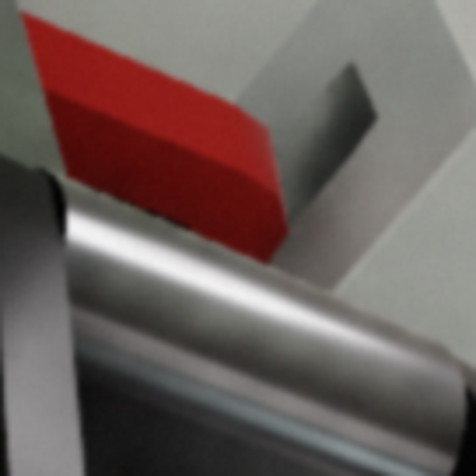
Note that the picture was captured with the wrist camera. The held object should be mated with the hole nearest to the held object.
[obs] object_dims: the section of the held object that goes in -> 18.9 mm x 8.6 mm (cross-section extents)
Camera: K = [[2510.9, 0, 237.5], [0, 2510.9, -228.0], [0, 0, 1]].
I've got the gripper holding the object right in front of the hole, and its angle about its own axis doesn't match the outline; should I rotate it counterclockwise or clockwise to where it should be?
Rotate it 12° counterclockwise.
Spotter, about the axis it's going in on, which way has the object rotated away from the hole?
Clockwise
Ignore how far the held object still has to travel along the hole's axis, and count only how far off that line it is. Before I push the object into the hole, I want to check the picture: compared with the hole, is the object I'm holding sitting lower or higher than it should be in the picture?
lower
